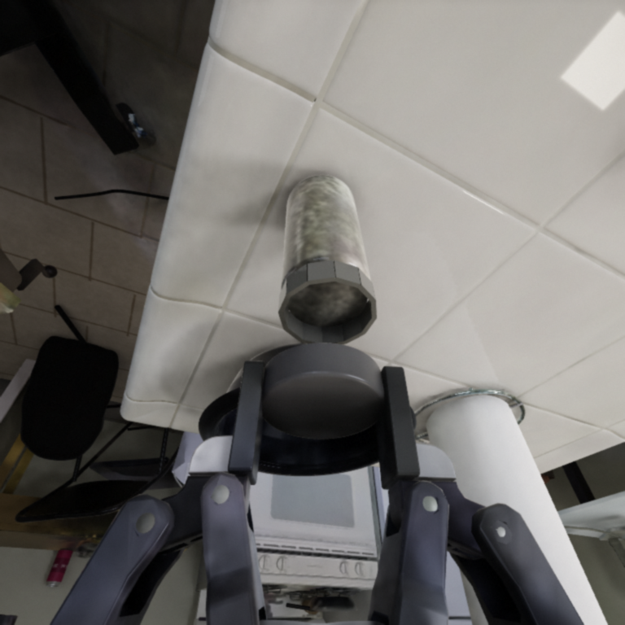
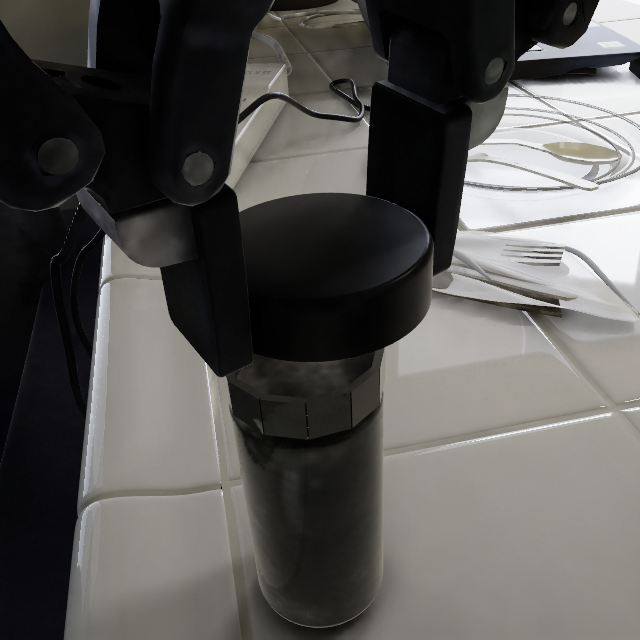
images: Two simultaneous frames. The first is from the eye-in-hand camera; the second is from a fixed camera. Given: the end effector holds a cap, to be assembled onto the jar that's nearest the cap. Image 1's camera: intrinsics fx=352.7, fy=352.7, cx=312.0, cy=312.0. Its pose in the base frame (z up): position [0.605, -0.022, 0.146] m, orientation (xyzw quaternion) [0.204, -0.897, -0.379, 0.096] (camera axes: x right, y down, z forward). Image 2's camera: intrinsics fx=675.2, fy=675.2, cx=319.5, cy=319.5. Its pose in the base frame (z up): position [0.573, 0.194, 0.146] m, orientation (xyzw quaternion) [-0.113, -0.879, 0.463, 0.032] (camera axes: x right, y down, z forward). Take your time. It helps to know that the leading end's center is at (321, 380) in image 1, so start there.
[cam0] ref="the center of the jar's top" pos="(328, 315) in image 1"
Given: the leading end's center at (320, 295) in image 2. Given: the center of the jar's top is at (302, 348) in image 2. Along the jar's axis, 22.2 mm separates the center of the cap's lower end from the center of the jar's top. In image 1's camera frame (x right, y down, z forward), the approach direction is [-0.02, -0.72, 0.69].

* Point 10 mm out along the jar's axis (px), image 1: (329, 334)
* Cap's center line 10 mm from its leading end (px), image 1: (322, 403)
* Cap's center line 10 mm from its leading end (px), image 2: (316, 252)
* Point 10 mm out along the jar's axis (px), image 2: (299, 313)
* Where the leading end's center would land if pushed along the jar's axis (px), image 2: (324, 378)
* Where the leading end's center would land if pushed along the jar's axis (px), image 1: (319, 335)
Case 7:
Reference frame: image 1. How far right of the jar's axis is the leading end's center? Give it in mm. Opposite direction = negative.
-3.9
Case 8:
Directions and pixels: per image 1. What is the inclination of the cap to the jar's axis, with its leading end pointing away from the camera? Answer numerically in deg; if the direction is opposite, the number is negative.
1
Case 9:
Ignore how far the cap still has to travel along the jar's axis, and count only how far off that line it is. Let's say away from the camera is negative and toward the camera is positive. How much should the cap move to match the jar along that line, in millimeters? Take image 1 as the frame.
+12.1 mm
